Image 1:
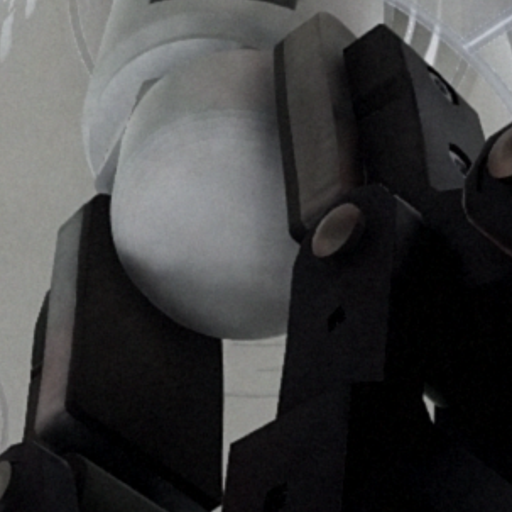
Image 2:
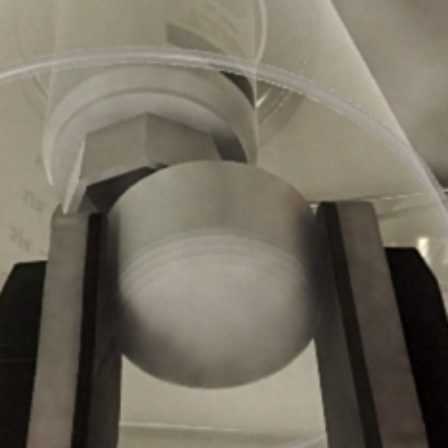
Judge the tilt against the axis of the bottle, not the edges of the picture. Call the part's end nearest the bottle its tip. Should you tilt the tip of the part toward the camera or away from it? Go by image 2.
toward
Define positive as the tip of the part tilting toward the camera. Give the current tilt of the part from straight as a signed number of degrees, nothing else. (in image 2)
-3
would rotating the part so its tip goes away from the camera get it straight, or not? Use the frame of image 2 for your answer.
no
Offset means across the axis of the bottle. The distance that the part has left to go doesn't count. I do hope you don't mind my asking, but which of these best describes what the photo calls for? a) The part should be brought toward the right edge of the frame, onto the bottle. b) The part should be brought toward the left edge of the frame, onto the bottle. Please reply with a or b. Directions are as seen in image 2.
b
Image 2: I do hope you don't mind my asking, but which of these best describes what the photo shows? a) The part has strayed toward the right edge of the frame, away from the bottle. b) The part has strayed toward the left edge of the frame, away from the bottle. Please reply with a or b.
a
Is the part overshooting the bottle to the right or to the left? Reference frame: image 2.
right
